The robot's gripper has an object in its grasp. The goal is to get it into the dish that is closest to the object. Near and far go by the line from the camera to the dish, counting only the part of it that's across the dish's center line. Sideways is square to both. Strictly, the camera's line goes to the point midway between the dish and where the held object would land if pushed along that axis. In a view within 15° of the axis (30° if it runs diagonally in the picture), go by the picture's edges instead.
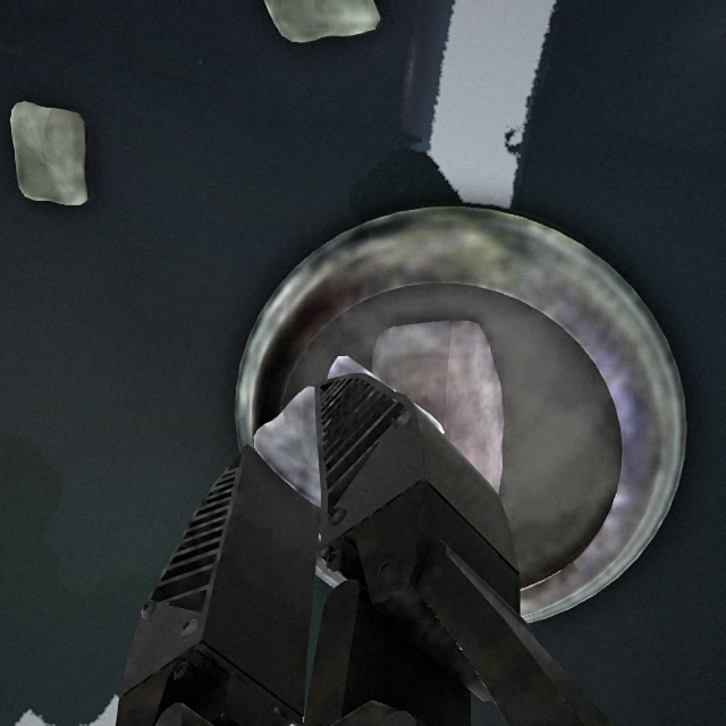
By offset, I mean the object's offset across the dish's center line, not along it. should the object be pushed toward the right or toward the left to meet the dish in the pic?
toward the right
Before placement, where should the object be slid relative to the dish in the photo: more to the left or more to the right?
It should be slid more to the right.
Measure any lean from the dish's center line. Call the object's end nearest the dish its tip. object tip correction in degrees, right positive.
8.1
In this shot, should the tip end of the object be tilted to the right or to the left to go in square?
It should be tilted to the right.
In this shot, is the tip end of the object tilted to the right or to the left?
It's tilted to the left.
